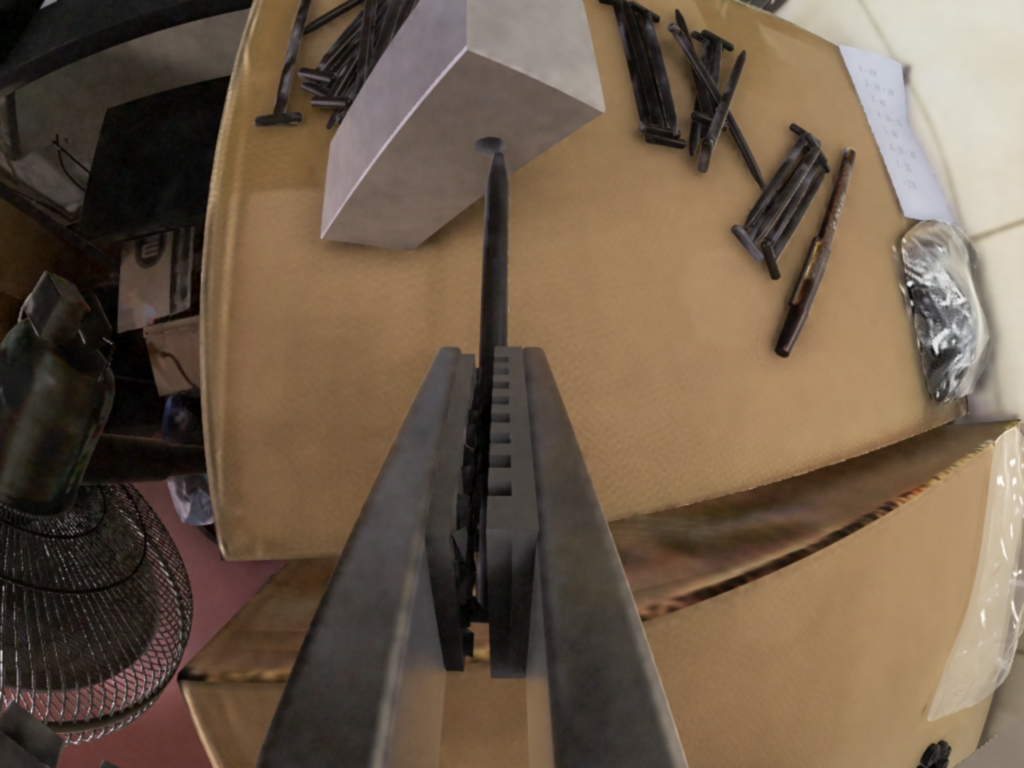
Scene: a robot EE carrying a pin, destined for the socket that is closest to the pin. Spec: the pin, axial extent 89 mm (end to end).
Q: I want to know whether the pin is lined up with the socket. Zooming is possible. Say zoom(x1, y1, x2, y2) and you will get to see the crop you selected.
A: zoom(400, 90, 600, 290)
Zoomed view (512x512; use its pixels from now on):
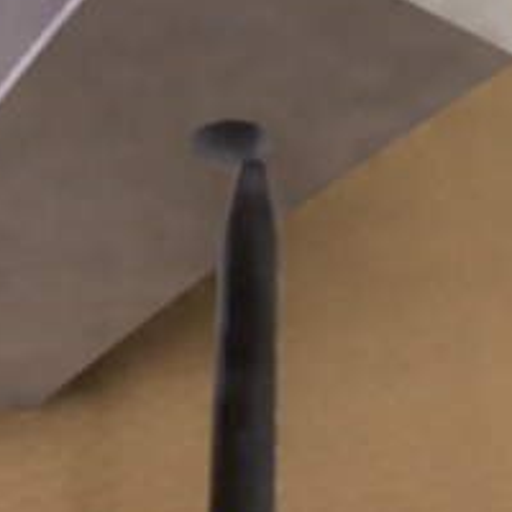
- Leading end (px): (252,162)
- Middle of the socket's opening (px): (230,142)
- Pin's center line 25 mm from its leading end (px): (245,427)
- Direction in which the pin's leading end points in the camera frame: [0.01, -0.98, 0.20]
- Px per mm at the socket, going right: 11.9
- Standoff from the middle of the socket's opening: 3.7 mm
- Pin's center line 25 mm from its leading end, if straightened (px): (265,443)
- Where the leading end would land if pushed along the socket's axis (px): (250,125)
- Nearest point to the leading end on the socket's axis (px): (231,178)
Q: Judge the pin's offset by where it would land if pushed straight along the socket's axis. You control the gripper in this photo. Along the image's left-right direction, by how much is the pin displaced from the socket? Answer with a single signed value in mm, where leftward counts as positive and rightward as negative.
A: -1.7 mm
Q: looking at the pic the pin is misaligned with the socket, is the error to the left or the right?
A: to the right
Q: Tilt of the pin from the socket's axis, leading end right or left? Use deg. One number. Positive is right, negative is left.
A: +3.3
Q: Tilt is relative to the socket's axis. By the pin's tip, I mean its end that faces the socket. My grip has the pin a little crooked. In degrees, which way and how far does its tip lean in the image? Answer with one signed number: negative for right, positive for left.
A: -3.3°
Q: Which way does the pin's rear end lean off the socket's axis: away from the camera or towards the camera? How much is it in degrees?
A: Towards, 6.8°
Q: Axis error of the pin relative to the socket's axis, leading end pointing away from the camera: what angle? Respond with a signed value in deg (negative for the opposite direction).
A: +6.8
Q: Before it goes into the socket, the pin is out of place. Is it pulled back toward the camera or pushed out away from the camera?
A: Pulled back
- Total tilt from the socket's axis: 7.6°
